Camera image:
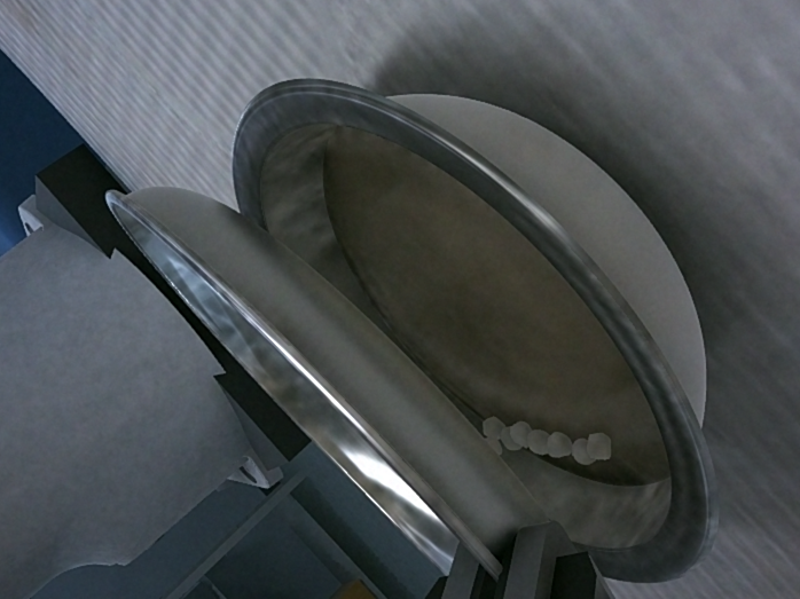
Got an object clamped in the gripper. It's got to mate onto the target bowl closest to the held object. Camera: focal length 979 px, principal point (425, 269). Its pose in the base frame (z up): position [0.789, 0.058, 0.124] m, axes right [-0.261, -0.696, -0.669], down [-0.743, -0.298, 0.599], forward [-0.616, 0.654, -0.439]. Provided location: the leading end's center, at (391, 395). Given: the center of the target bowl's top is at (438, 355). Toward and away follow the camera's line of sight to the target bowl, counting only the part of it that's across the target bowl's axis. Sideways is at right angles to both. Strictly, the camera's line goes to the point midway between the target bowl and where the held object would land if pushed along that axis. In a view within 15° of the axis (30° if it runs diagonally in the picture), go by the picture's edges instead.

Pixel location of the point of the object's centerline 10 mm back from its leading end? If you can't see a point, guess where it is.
(358, 428)
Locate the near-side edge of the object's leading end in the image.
(425, 364)
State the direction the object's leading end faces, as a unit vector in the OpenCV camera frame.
[0.70, -0.67, 0.24]
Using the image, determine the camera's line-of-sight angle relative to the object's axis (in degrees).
82.7
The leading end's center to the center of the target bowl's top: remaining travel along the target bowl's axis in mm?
14 mm
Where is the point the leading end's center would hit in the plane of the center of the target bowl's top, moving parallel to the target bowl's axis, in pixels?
(436, 353)
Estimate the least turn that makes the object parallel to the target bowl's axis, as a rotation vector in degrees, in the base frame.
[8, 10, 0]
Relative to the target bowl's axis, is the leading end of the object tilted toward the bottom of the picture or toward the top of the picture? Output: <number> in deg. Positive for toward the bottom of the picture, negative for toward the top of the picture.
-0.8
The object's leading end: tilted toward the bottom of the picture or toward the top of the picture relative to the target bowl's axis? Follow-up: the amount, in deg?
0.8° up
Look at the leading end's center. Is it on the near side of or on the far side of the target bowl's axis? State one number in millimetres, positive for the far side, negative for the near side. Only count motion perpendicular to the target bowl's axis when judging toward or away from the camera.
0
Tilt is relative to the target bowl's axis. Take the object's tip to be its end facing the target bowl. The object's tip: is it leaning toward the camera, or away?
toward
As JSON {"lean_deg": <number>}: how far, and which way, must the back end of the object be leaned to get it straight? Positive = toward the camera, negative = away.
{"lean_deg": 12.3}
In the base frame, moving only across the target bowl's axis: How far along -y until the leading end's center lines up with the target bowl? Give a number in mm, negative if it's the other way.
0
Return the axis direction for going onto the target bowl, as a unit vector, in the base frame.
[0.00, 0.00, -1.00]
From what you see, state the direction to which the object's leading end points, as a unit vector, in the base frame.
[0.17, -0.13, -0.98]
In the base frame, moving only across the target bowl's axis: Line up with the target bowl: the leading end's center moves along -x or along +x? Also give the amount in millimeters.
0 mm
